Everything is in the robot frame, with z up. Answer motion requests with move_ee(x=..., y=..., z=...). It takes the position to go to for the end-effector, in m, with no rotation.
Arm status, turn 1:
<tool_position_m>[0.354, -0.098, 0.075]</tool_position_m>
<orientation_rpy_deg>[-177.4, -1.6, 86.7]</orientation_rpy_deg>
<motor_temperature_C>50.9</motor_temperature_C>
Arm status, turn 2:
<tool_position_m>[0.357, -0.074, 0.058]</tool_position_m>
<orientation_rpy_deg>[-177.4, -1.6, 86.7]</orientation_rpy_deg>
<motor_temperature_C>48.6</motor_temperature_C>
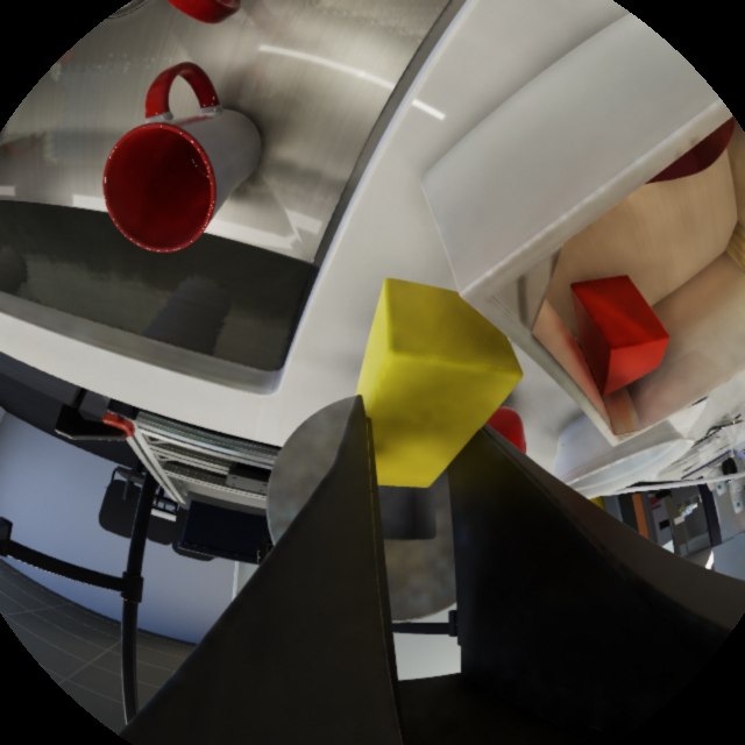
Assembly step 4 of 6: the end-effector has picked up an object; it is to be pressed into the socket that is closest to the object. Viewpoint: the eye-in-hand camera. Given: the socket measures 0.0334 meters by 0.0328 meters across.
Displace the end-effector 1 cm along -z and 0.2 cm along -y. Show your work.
Now at [0.357, -0.074, 0.058]
Move by [0.000, -0.002, -0.010]
x: 0.357 + 0.000 = 0.357
y: -0.074 - 0.002 = -0.076
z: 0.058 - 0.010 = 0.048
Answer: move_ee(x=0.357, y=-0.076, z=0.048)
